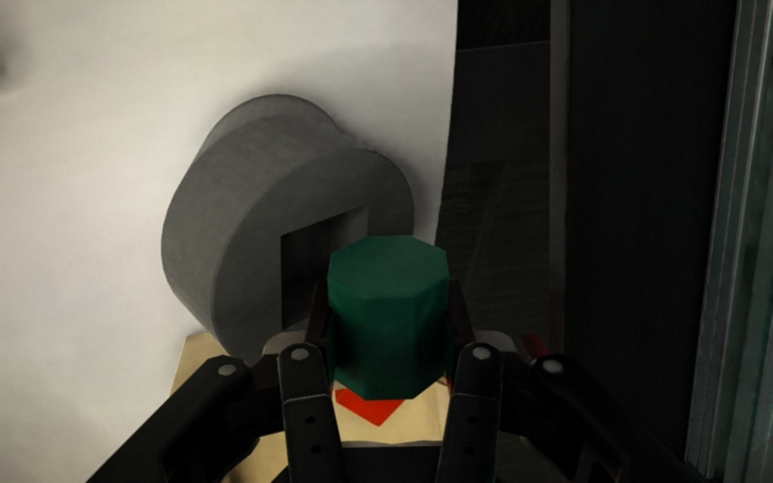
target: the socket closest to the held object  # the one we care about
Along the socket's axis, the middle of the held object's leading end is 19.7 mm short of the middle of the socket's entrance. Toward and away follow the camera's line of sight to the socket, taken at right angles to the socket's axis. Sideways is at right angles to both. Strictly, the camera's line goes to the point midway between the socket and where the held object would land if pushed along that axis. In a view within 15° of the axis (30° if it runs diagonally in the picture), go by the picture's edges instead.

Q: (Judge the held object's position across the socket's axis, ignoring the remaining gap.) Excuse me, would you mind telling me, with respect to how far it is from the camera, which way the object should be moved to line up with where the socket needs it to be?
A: Farther from the camera
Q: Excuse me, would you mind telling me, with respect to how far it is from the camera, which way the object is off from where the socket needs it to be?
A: Too near the camera
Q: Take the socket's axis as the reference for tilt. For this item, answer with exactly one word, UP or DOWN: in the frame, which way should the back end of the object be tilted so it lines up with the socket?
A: DOWN
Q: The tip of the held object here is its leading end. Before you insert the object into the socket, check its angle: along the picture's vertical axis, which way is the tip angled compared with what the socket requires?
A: Down
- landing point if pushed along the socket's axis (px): [316, 267]
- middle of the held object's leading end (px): [350, 294]
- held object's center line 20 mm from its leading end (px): [391, 317]
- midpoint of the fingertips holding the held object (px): [387, 300]
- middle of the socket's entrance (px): [325, 266]
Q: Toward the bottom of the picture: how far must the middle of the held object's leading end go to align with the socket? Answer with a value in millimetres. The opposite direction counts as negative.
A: -2
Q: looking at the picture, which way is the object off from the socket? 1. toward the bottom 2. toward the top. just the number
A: 1
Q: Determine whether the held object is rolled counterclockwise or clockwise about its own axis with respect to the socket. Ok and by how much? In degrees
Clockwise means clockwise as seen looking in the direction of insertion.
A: 1° counterclockwise
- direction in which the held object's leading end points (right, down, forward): [-0.71, -0.32, 0.62]
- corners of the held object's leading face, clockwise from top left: [326, 253], [368, 234], [370, 329], [333, 351]
